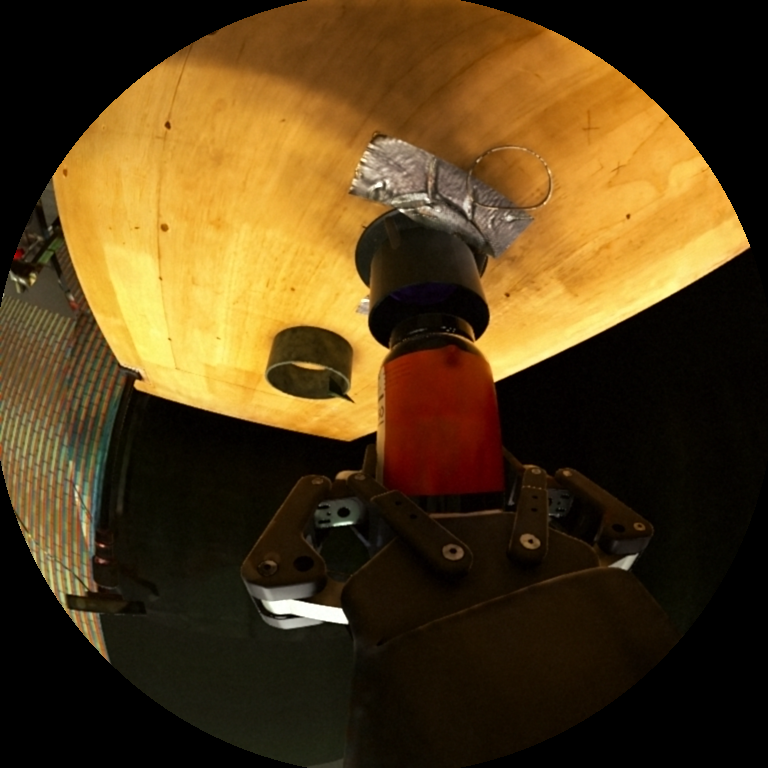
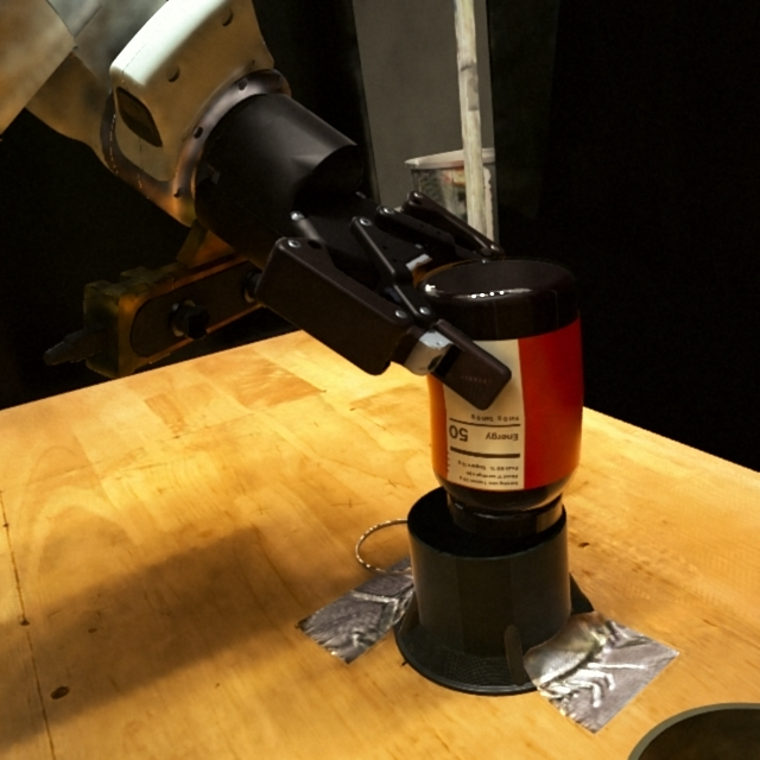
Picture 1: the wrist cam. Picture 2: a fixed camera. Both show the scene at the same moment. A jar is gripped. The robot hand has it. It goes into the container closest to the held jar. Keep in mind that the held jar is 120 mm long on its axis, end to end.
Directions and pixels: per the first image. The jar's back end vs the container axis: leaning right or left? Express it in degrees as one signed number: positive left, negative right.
0
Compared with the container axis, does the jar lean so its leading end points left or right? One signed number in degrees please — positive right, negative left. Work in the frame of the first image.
0
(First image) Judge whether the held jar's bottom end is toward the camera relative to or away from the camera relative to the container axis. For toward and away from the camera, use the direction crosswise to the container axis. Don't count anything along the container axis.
Away
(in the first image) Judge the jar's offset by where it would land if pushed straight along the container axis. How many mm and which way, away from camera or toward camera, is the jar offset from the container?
9.8 mm away from the camera.
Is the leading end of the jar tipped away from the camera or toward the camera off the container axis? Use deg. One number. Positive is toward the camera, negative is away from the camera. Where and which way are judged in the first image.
1
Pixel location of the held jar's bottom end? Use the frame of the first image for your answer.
(431, 339)
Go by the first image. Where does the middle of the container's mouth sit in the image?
(429, 325)
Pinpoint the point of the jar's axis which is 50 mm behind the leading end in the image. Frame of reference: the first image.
(436, 410)
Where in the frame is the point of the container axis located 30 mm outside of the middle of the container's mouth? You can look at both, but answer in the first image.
(433, 366)
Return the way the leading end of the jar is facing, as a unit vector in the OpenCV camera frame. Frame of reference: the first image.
[0.02, -0.91, 0.41]
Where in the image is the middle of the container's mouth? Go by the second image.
(485, 513)
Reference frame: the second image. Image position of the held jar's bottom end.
(504, 506)
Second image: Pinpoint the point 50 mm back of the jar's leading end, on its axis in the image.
(499, 415)
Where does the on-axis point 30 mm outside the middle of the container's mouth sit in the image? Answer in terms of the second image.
(481, 460)
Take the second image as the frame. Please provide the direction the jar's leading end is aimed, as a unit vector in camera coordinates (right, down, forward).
[0.10, 0.93, 0.35]
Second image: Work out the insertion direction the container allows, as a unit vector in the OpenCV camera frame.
[0.12, 0.93, 0.34]
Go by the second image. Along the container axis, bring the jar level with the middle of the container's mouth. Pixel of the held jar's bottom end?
(504, 513)
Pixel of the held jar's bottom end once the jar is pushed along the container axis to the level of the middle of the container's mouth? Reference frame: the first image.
(431, 334)
